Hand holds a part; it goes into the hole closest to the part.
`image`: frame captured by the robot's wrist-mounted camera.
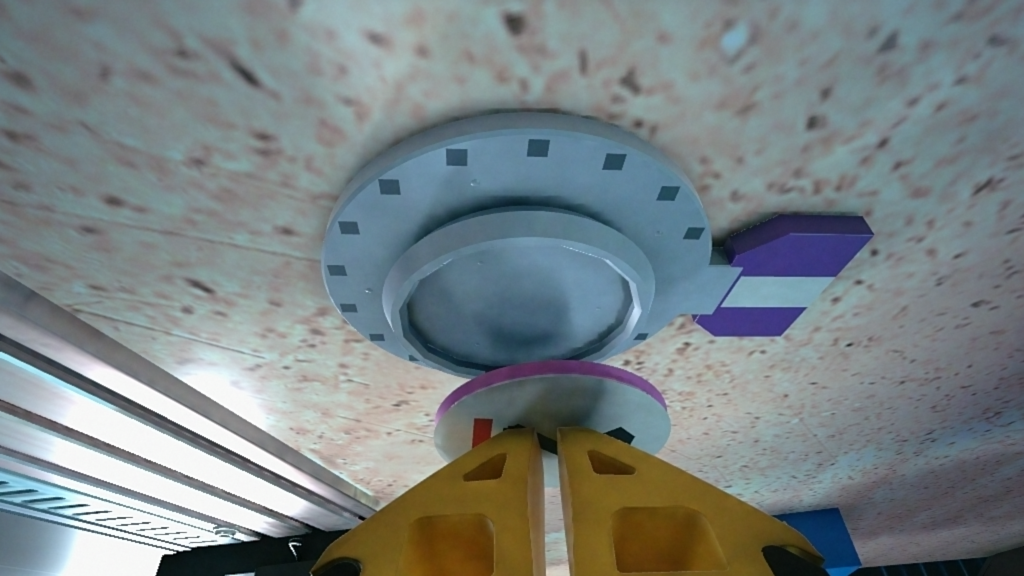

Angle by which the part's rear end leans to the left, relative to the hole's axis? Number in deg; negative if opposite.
1
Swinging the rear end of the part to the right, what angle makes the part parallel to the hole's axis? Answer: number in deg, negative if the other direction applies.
1
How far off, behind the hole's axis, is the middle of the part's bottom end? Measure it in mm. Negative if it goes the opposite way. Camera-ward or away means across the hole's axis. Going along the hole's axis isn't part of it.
7.7
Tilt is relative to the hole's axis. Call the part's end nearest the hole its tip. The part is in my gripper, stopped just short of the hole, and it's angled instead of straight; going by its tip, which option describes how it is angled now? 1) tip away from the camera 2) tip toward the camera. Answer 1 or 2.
1
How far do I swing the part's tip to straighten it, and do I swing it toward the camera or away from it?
6°, toward the camera
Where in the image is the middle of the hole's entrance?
(520, 324)
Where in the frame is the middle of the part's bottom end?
(550, 424)
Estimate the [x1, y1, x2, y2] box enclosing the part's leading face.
[435, 358, 666, 472]
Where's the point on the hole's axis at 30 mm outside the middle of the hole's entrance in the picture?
(532, 495)
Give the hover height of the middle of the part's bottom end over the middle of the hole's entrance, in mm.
16.3
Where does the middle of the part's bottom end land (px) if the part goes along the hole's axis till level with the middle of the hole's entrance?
(542, 344)
